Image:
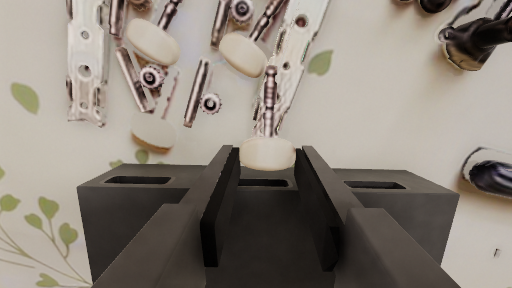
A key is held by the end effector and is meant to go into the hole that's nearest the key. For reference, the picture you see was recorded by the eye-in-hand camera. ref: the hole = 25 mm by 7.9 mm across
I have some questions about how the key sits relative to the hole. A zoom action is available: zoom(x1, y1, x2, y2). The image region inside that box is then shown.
zoom(190, 40, 360, 210)
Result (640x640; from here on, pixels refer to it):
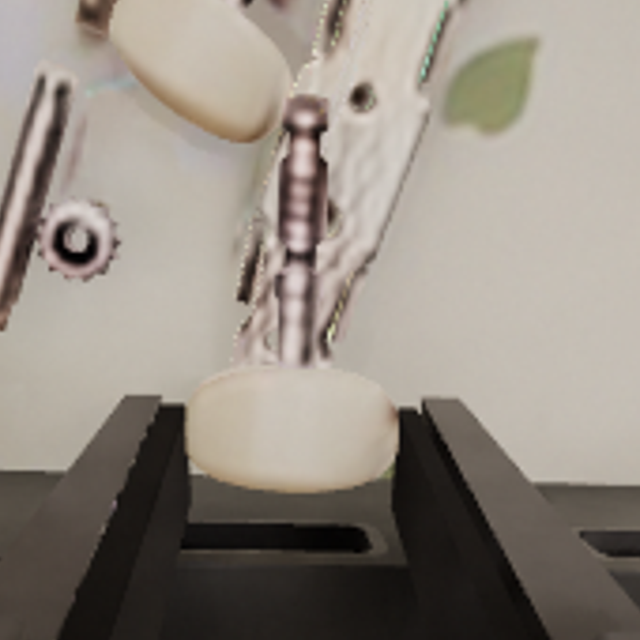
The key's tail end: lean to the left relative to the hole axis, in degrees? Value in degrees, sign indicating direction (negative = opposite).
1
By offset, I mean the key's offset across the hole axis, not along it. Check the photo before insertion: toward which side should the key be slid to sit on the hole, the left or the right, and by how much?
The left, 3.0 mm
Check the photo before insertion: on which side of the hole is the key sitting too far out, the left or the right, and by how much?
The right, 3.0 mm
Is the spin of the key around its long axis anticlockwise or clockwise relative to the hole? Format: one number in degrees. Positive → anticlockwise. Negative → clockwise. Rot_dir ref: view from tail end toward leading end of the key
-3
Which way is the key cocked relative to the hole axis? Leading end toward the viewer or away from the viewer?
toward
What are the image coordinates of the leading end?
(288, 488)
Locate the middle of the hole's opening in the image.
(259, 536)
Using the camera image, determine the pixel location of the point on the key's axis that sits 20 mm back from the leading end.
(295, 307)
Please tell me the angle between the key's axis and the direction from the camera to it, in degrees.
76
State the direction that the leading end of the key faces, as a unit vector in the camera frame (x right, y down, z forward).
[-0.03, 0.99, 0.12]
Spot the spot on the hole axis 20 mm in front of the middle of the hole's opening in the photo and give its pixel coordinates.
(266, 363)
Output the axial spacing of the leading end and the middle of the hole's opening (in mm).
6.1
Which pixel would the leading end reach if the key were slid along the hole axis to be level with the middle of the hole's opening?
(286, 539)
